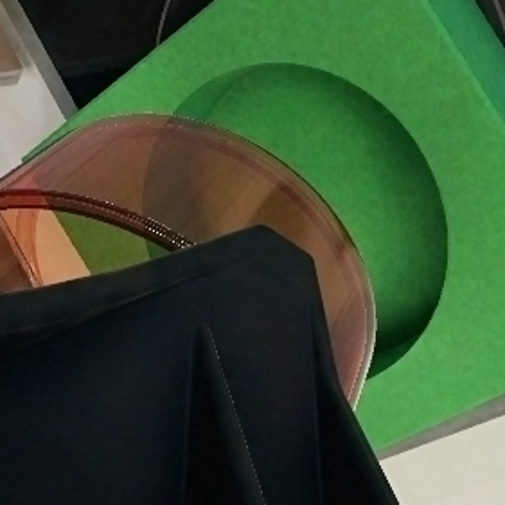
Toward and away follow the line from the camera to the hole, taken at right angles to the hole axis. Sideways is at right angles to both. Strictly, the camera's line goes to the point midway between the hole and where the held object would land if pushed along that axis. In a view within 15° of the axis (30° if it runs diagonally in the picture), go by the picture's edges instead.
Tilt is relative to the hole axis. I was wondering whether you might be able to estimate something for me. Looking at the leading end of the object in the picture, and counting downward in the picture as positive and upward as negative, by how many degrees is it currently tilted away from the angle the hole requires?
-16°

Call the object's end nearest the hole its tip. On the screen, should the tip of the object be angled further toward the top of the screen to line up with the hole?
No

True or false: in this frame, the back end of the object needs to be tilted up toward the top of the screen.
True
